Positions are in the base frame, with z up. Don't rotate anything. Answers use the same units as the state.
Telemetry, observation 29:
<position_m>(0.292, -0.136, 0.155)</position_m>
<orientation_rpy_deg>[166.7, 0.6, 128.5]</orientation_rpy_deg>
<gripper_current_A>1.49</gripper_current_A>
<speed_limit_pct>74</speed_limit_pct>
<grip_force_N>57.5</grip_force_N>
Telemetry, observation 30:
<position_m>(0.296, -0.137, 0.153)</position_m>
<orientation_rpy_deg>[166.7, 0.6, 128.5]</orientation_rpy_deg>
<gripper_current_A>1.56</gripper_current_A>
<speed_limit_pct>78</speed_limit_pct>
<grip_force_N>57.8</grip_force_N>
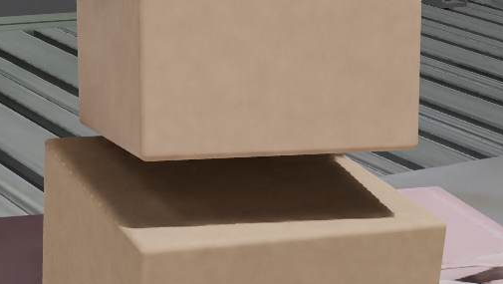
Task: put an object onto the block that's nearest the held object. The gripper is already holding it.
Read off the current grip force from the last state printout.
57.8 N

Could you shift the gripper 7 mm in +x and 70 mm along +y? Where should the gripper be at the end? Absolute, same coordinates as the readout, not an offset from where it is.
(0.303, -0.067, 0.153)

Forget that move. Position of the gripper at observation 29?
(0.292, -0.136, 0.155)

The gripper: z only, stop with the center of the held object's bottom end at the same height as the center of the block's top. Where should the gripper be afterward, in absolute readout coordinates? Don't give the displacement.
(0.296, -0.137, 0.146)
